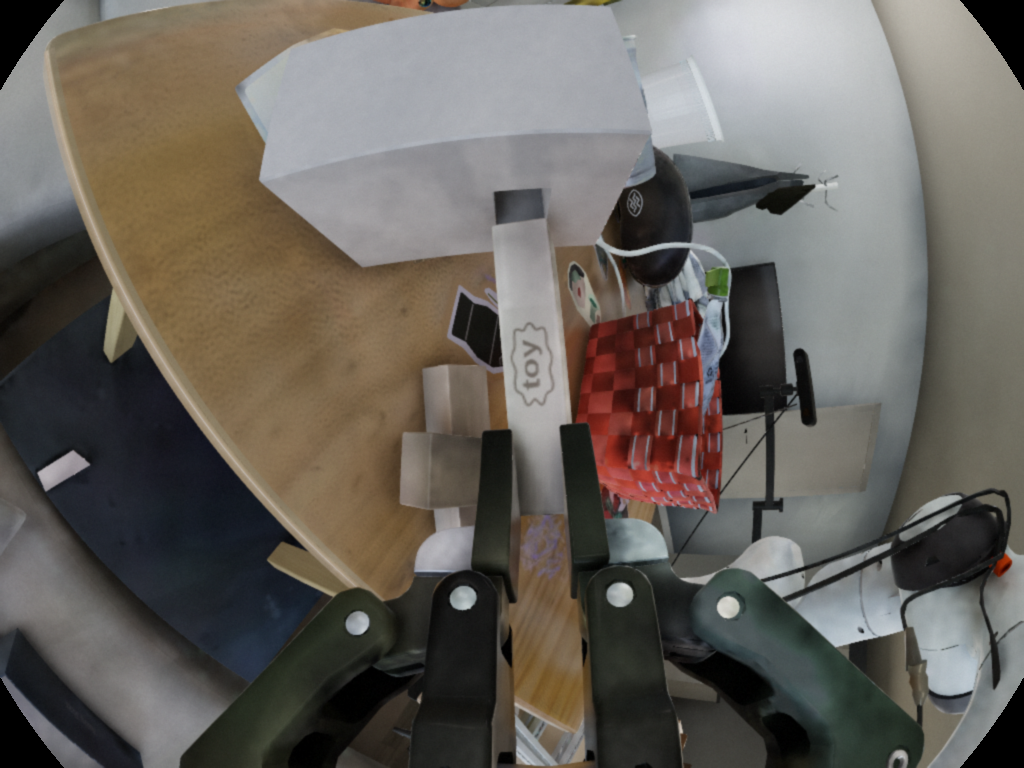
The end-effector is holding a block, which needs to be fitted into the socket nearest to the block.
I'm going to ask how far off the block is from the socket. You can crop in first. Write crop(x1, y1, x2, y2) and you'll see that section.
crop(320, 120, 830, 630)
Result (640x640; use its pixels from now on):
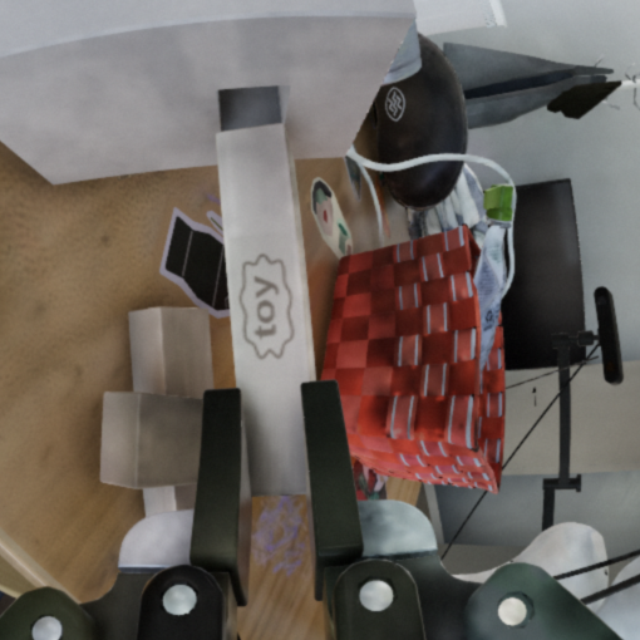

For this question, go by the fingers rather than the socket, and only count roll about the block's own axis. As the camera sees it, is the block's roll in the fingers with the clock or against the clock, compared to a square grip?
against the clock

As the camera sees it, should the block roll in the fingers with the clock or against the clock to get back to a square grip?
with the clock

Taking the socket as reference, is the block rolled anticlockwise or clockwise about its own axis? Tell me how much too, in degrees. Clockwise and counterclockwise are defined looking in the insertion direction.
Anticlockwise, 10 degrees

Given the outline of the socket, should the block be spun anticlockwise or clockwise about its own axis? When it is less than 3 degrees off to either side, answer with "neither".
Clockwise

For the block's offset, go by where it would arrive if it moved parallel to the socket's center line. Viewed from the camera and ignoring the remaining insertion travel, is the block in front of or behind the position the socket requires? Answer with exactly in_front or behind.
behind

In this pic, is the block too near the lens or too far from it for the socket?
Too far

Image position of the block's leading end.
(258, 147)

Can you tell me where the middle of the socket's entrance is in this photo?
(252, 113)

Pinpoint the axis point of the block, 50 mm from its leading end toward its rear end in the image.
(278, 368)

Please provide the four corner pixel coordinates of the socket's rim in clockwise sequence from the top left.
(215, 90), (290, 85), (283, 133), (221, 137)

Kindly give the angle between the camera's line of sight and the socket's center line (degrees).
64 degrees

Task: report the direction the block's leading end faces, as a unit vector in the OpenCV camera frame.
[-0.09, -1.00, 0.03]

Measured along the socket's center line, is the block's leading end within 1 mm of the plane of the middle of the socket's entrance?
No

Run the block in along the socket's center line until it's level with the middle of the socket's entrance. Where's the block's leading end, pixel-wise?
(255, 119)

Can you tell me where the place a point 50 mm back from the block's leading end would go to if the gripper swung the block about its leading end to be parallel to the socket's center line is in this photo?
(277, 368)

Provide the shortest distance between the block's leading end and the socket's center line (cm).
0.3 cm
